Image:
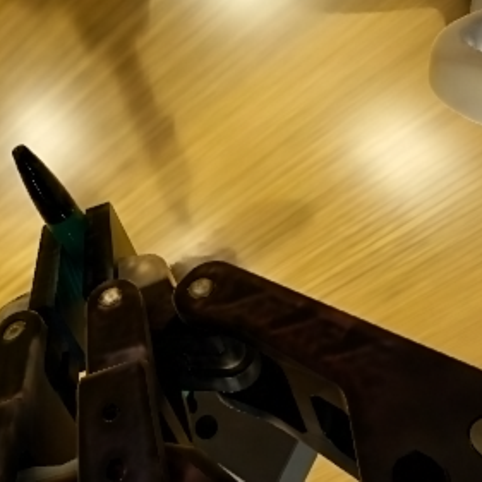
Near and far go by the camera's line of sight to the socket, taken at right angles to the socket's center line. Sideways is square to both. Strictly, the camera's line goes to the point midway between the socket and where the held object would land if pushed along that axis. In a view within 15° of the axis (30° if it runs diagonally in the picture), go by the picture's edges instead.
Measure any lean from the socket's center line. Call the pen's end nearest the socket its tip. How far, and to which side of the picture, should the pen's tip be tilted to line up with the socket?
4° to the right

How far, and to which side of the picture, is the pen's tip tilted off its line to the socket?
4° to the left

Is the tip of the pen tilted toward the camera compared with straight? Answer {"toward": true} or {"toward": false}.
{"toward": false}

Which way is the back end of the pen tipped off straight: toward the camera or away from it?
The back end is tipped toward the camera.
